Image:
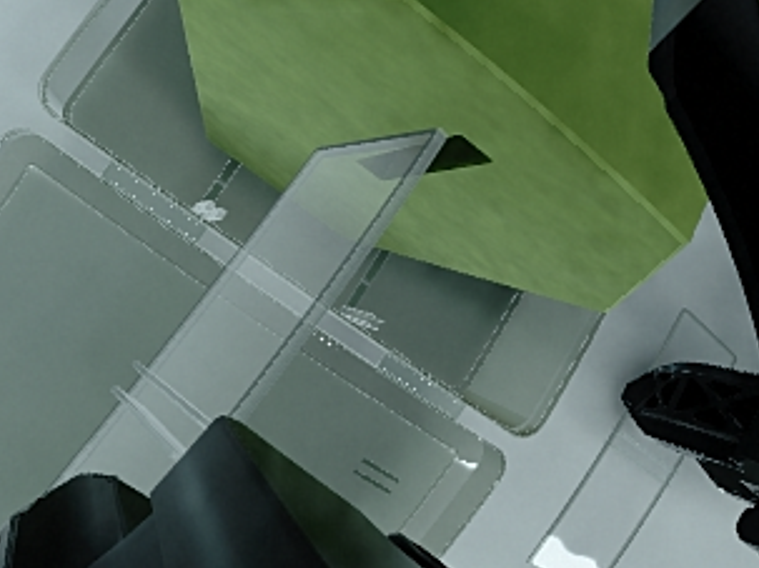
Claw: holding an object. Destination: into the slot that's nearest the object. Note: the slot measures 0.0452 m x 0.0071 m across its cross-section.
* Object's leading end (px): [373, 142]
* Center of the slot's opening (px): [414, 161]
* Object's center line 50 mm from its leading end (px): [186, 391]
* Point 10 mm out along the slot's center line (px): [385, 208]
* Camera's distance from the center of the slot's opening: 13.5 cm
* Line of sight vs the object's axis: 67.1 degrees
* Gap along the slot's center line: 3 mm
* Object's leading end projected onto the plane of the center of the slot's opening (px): [383, 126]
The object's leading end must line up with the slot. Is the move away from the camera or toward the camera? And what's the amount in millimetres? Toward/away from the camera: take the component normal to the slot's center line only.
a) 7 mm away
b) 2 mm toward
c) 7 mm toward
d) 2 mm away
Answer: a
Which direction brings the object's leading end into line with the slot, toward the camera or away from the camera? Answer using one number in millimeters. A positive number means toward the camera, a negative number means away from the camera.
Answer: -7
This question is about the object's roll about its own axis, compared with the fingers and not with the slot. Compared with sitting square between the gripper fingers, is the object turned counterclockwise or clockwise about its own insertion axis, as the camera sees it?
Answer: Clockwise
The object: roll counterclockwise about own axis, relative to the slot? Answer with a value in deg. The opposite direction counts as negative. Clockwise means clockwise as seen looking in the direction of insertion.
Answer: -8.2
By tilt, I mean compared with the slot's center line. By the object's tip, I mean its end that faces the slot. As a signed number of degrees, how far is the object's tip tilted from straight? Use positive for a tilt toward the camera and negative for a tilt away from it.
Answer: -5.7°
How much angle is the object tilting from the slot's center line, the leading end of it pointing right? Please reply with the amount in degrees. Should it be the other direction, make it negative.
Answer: 2.8
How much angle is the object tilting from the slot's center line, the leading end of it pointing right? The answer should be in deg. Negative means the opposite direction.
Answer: 2.8
